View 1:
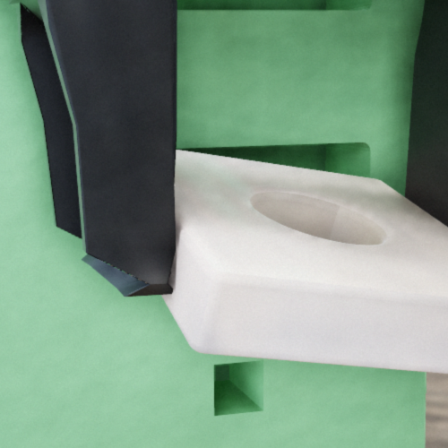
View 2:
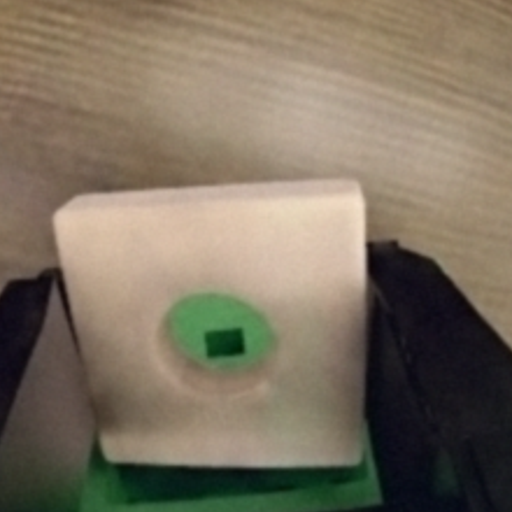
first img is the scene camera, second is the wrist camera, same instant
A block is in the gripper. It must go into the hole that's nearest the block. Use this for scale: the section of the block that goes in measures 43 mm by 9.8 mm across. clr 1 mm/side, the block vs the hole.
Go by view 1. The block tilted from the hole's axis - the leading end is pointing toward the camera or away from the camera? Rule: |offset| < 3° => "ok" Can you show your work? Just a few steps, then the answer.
Leading end at (248, 189)
30 mm back along its center line: (334, 274)
If it were straight, that would be at (338, 215)
The difference has a component of 16.7 px away from the camera
At about 7.61 px/mm, that's 16.7 / 7.61 = 2.2 mm
Its tail end leans asin(2.2 / 30) = 4° that way, so its leading end points toward the camera
Final answer: Toward
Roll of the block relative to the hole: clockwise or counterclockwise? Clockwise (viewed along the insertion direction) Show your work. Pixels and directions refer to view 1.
Across its leading end, its midline runs from (240, 219) to (256, 159)
Matched to the hole, that would run from (245, 219) to (250, 158)
So it's rolled about 10° clockwise
Final answer: Clockwise
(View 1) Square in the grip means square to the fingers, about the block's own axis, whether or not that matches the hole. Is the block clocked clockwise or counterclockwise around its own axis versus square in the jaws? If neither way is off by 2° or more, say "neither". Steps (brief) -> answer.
Across its leading end, its midline runs from (240, 219) to (256, 159)
Square in the fingers, that would run from (245, 219) to (251, 158)
So it's rolled about 10° clockwise
Final answer: Clockwise
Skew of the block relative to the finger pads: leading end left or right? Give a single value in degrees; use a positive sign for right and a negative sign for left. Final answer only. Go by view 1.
0
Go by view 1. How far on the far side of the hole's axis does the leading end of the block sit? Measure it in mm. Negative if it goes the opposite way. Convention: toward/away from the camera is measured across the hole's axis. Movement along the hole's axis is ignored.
0.1
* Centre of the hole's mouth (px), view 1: (237, 184)
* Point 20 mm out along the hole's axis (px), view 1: (289, 198)
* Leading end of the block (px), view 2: (232, 451)
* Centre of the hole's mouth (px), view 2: (234, 468)
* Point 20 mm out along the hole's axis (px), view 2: (224, 390)
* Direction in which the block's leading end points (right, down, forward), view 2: [0.12, 0.94, 0.31]
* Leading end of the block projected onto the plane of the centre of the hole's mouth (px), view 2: (234, 466)
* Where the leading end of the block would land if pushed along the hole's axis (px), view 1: (237, 186)
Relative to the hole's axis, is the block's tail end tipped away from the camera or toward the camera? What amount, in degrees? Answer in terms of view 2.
Away, 14°
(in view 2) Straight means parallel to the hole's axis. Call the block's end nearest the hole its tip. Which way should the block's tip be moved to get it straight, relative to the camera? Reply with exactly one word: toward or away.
away
